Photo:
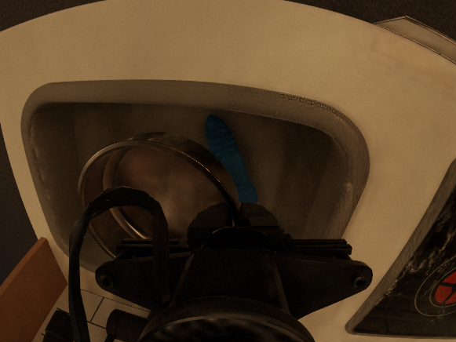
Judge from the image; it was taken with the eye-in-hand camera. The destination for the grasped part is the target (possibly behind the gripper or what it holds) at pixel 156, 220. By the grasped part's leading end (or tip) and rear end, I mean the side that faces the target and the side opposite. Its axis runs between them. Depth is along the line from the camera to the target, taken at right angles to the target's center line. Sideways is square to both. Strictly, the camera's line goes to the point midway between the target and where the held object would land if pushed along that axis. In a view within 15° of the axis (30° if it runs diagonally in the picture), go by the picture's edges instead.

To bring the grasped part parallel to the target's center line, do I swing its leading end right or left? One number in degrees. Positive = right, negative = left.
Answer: 1

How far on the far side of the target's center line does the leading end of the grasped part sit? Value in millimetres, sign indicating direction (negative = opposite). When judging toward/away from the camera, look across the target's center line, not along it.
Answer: -23.9

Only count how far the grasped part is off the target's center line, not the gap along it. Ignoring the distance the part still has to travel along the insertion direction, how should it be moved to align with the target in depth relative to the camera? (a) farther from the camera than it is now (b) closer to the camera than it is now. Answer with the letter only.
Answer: a
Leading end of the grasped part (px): (169, 197)
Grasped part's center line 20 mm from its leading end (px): (157, 217)
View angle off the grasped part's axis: 40°
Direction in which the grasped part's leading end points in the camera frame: [0.14, -0.62, 0.77]
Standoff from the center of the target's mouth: 1.3 mm
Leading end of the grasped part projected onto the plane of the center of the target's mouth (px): (170, 196)
